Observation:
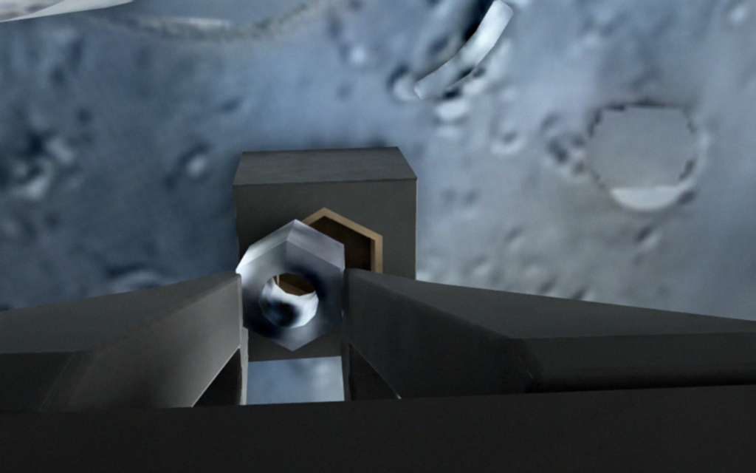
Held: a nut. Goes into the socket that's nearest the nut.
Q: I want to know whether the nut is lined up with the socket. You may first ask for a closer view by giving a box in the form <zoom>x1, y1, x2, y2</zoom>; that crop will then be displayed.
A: <zoom>130, 140, 400, 410</zoom>
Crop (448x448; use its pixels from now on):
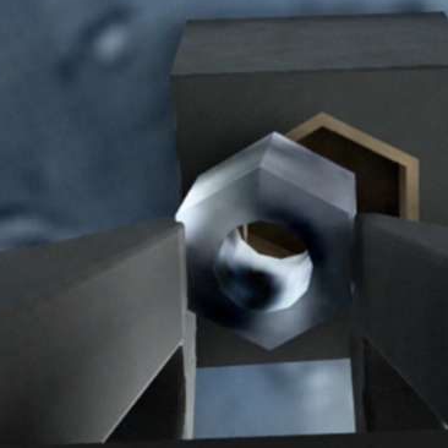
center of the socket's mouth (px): [325, 214]
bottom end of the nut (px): [278, 217]
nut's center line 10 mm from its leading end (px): [266, 256]
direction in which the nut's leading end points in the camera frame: [0.00, -0.29, 0.96]
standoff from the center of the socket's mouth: 3.1 mm
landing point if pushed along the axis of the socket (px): [278, 205]

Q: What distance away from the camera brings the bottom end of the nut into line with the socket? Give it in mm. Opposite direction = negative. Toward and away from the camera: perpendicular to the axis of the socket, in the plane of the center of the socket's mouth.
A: +1.3

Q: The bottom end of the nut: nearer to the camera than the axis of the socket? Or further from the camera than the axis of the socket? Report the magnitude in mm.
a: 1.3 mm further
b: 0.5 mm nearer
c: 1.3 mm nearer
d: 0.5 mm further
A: c

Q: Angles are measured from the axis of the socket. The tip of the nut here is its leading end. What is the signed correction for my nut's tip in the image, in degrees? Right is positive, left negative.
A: -6°

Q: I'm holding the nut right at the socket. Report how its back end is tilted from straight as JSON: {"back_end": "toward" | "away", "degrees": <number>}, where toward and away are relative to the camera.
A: {"back_end": "toward", "degrees": 3}
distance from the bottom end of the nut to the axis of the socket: 4.7 mm
